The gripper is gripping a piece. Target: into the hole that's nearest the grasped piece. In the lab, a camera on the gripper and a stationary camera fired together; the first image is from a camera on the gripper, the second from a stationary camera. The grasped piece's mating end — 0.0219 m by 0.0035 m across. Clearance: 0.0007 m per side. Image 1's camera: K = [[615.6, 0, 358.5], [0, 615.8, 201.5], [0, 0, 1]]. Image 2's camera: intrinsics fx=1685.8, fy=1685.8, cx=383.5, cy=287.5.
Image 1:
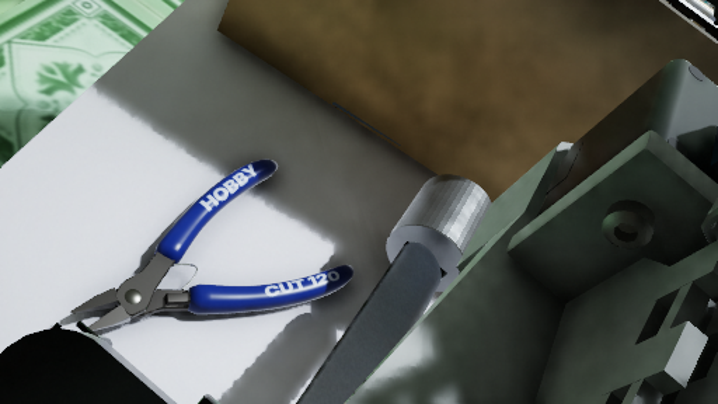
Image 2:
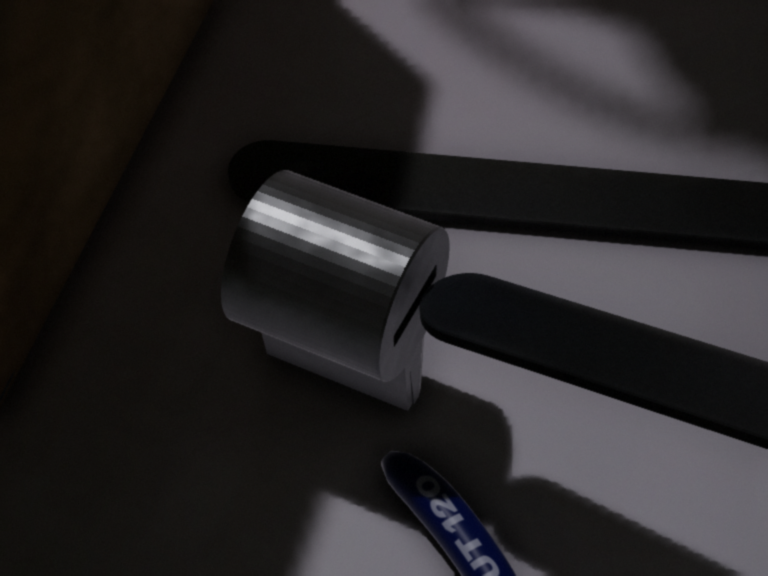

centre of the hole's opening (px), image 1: (425, 259)
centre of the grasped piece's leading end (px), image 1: (428, 253)
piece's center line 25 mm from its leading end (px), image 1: (409, 284)
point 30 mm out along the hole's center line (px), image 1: (398, 304)
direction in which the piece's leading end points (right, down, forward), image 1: [0.40, -0.45, 0.80]
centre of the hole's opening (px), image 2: (415, 305)
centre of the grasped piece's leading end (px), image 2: (425, 295)
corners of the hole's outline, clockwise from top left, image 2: (436, 263), (436, 275), (393, 348), (393, 336)
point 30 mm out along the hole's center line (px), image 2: (532, 350)
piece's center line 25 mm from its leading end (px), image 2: (523, 326)
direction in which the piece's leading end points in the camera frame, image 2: [-0.86, -0.28, 0.42]
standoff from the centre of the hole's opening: 4 mm
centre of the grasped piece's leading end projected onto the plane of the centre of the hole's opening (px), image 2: (411, 289)
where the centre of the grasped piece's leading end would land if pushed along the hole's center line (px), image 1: (431, 248)
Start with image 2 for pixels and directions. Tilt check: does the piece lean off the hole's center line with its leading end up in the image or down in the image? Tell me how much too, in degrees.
3 deg down
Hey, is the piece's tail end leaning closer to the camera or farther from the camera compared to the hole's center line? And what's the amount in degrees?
9 deg closer
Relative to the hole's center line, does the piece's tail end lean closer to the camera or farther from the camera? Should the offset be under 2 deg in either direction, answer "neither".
closer
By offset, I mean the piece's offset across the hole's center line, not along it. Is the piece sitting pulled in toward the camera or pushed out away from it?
Pulled in toward the camera, 8 mm.
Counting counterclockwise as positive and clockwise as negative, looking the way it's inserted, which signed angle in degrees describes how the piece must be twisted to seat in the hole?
10°
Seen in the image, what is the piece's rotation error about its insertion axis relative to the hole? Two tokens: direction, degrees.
clockwise 10
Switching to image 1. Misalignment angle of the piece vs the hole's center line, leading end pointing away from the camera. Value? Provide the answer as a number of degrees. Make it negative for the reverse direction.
+9
